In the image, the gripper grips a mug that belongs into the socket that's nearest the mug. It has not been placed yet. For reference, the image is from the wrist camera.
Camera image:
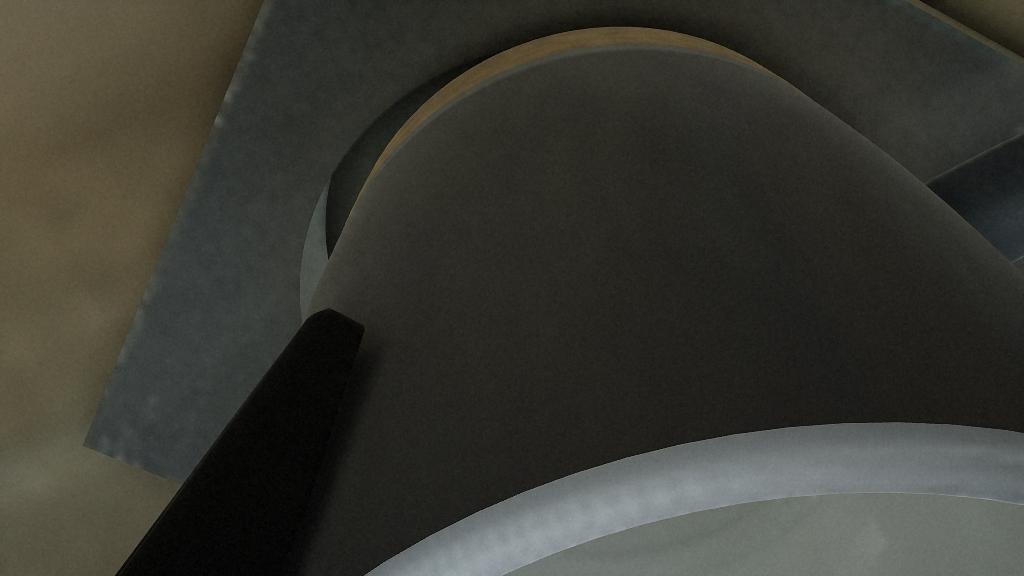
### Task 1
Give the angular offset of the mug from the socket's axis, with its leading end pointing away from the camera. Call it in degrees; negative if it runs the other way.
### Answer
1
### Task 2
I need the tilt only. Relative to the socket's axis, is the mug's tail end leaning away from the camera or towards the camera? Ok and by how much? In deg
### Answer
Towards, 1 degree
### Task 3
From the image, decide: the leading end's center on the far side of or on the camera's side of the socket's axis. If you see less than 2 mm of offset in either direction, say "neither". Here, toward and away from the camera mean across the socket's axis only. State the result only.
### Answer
Camera's side
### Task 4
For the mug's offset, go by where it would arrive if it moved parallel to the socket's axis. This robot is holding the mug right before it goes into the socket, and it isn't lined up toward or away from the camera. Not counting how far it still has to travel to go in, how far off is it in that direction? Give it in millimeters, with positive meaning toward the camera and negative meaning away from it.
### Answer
+5 mm
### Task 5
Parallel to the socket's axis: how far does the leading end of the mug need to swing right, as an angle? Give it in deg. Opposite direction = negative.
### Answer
1
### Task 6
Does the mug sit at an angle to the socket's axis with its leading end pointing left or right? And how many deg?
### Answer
Left, 1 degree
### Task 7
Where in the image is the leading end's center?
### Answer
x=604, y=287
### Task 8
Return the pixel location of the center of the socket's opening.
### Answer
x=563, y=305
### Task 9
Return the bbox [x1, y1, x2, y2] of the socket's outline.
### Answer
[301, 42, 828, 521]
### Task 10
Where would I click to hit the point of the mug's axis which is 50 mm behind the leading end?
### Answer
x=648, y=494
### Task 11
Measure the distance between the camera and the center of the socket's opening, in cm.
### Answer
17.2 cm
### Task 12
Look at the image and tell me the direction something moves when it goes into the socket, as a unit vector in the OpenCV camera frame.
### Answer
[0.00, -0.43, 0.90]
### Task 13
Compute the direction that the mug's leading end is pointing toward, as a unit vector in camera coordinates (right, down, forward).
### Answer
[-0.02, -0.42, 0.91]
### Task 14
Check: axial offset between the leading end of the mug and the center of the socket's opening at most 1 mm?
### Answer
No
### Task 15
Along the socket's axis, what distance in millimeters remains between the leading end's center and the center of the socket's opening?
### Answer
6 mm
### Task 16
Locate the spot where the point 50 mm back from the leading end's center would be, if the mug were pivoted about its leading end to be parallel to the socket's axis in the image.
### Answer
x=637, y=498
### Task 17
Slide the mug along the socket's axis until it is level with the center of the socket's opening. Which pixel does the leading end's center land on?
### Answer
x=601, y=268
